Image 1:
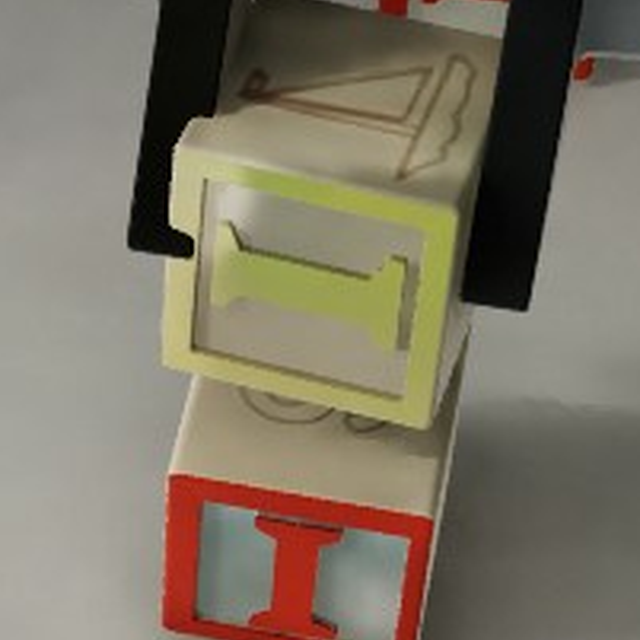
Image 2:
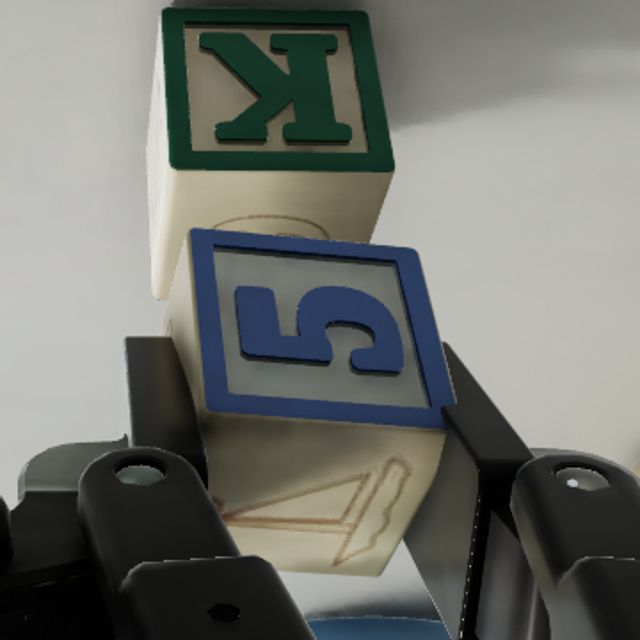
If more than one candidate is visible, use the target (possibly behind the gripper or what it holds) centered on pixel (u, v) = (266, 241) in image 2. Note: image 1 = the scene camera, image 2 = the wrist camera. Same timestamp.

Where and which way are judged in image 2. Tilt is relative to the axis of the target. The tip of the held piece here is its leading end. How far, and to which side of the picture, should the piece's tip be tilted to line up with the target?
1.6° to the right

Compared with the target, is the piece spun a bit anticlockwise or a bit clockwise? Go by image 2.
clockwise

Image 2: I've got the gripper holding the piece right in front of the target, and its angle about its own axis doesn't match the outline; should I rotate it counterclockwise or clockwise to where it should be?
Rotate it 6.4° counterclockwise.

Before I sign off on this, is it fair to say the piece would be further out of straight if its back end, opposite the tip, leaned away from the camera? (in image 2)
No

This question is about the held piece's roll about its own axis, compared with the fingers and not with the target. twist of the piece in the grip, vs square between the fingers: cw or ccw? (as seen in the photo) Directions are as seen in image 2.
cw

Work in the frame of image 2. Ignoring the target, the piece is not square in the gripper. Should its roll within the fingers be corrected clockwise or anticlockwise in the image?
Anticlockwise

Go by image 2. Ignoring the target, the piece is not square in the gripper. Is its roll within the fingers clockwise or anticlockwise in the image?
Clockwise
